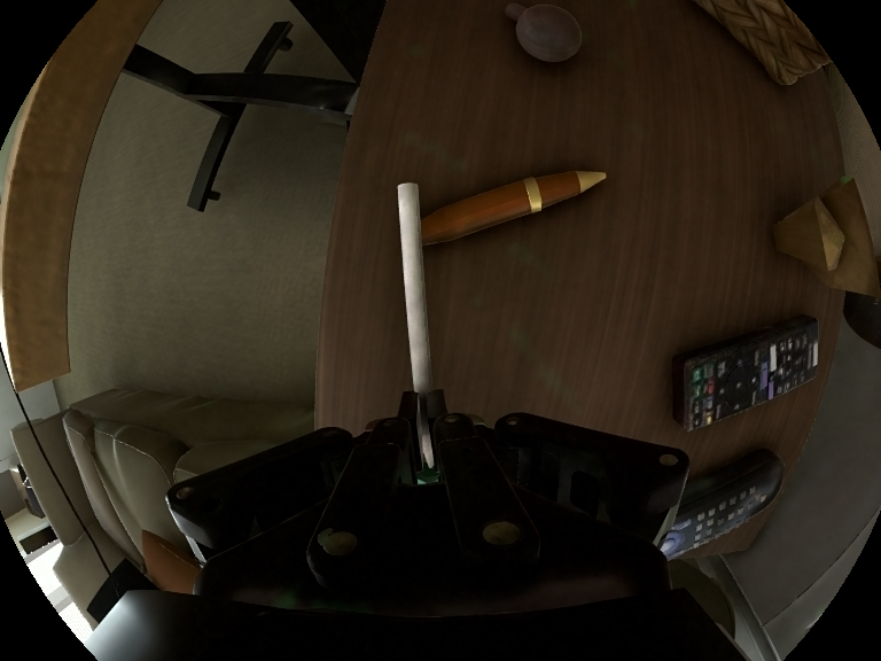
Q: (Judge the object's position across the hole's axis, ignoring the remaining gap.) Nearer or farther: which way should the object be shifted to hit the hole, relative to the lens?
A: Nearer
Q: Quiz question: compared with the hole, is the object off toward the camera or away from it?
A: Away from it
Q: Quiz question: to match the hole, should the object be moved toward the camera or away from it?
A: Toward it
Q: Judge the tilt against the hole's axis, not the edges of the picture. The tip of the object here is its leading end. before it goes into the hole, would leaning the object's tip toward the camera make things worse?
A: yes
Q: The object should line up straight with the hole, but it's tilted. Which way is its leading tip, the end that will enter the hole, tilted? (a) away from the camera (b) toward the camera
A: b
